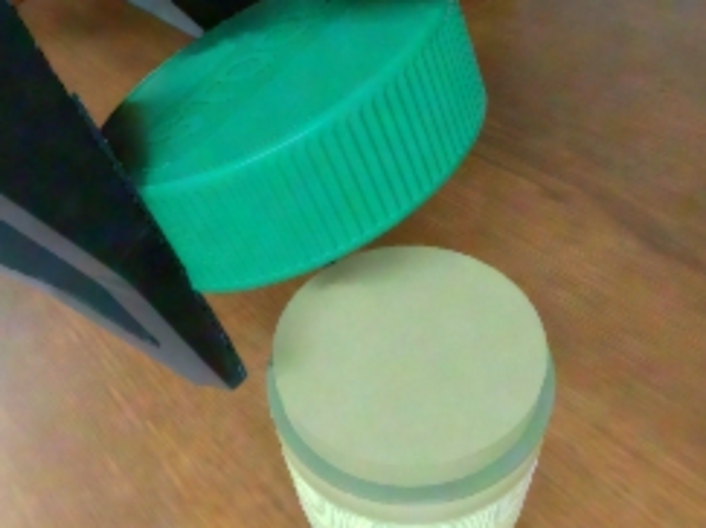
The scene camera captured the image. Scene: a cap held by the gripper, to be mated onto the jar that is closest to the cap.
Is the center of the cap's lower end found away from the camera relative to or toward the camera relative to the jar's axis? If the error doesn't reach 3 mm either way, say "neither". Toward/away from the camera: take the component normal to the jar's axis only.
away
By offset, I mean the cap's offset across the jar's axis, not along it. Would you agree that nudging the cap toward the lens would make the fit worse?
No
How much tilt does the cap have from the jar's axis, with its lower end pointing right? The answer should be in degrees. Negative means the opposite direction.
16.0
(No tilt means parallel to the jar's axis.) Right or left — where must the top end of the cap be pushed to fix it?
It must be pushed to the right.
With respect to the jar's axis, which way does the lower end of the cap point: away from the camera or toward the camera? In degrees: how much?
toward, 9.5 degrees
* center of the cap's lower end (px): (298, 162)
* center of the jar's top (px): (403, 342)
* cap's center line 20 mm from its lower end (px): (248, 63)
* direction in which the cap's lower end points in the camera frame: [0.44, 0.66, 0.61]
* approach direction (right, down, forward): [0.19, 0.59, 0.79]
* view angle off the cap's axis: 63.9 degrees
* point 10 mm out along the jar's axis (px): (402, 315)
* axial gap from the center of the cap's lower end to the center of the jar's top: 44.0 mm
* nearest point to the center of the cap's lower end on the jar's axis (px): (399, 191)
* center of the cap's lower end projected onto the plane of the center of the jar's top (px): (324, 311)
